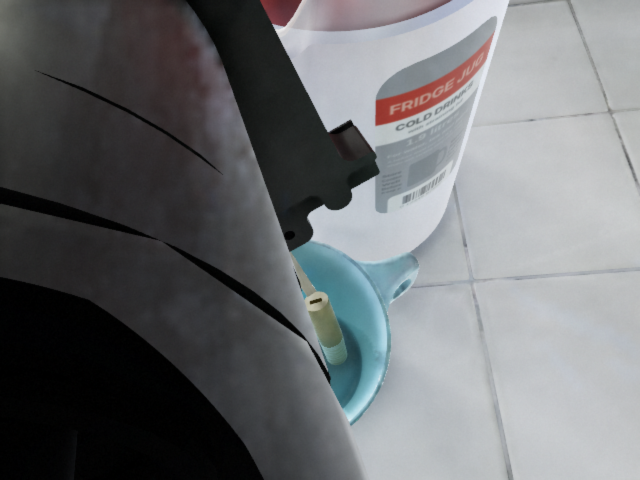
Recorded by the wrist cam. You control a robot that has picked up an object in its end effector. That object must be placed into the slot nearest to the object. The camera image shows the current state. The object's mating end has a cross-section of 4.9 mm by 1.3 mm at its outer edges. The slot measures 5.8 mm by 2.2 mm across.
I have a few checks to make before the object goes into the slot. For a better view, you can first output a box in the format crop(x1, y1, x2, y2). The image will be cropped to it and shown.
crop(260, 240, 360, 340)
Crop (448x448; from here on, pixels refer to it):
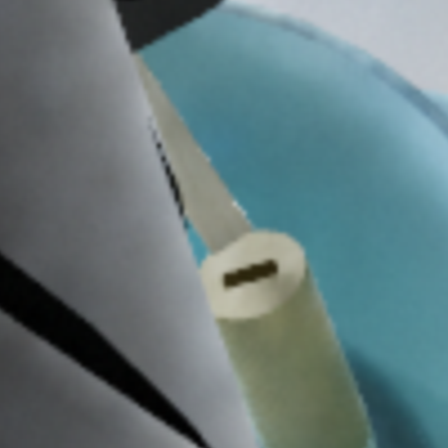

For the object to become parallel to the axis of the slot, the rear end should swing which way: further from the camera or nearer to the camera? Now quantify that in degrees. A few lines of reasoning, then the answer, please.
If it were straight, the object would be seen about 46° from end-on
It's seen about 58° from end-on
Its rear end leans 58 - 46 = 12° further from the camera, so its leading end points nearer to the camera
So: Nearer, 12 deg

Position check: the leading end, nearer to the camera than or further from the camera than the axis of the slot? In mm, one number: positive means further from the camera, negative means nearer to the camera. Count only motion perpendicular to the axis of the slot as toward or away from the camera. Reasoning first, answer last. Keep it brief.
Leading end at (231, 240), slot at (249, 274)
Gap along the axis ≈ 3.5 mm
Pushed straight in, it lands at (241, 263)
Its miss has a component of 13.7 px further from the camera
Scale that way ≈ 7.03 px/mm
Offset = 13.7 / 7.03 = 1.9 mm
So: 1.9
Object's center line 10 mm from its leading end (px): (183, 168)
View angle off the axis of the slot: 45 deg
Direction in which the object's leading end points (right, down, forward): [0.46, 0.76, 0.46]
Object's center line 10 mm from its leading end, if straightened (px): (202, 172)
